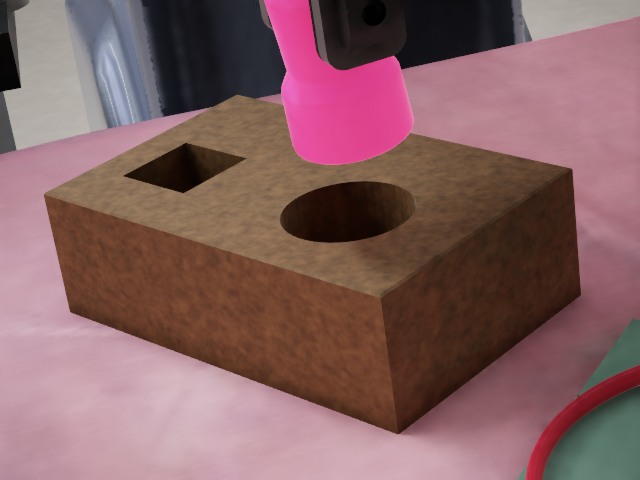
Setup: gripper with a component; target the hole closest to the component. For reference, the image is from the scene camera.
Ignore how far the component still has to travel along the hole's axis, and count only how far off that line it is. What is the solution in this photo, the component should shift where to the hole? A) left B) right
A

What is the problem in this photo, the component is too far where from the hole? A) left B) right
B

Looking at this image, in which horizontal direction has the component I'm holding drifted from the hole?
To the right.

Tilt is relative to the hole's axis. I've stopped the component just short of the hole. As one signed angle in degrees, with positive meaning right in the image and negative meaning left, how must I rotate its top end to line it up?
6°

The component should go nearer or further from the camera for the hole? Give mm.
Further, 14.9 mm.

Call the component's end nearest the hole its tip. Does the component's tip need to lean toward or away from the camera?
It needs to lean toward the camera.

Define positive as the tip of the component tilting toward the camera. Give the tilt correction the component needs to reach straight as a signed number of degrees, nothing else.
2

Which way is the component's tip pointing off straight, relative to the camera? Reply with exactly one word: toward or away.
away
